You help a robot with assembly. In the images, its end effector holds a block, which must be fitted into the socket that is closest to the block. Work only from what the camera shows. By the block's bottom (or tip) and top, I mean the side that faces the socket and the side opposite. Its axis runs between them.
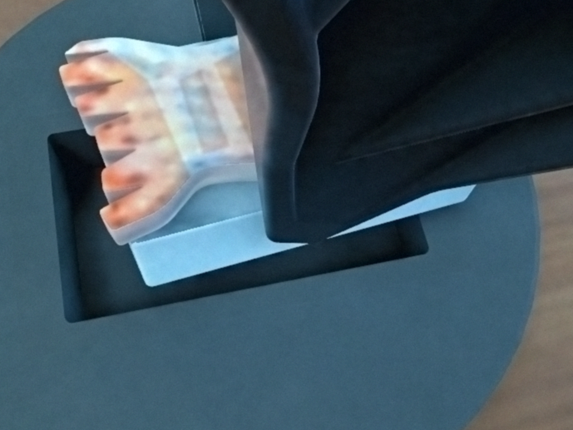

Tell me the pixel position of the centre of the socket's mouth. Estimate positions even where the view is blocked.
x=234, y=192

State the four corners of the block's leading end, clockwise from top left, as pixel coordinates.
x=106, y=130, x=401, y=63, x=466, y=202, x=147, y=290

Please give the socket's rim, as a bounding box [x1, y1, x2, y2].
[46, 82, 430, 324]

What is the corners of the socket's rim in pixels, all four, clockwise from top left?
x=46, y=134, x=376, y=82, x=430, y=252, x=65, y=324

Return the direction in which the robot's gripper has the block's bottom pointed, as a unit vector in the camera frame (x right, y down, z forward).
[-0.07, 0.39, 0.92]

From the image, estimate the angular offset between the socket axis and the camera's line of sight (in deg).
26°

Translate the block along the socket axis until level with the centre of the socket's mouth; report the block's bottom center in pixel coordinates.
x=286, y=170

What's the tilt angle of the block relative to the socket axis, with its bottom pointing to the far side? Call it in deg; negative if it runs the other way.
-1

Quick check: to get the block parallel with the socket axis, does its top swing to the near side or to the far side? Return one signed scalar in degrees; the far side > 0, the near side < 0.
-1

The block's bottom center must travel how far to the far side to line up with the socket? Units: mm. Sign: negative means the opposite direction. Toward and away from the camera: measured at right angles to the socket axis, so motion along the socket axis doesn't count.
-5

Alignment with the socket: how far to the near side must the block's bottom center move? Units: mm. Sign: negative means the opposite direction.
+5

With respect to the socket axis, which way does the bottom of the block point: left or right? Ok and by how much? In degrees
Left, 1°

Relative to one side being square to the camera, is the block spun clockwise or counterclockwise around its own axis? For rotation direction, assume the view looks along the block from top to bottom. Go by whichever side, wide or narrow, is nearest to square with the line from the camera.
Counterclockwise

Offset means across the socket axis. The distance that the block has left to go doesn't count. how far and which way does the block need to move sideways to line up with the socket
11 mm left

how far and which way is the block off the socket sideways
11 mm right

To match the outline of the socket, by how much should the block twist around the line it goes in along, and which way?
Clockwise, 5°.
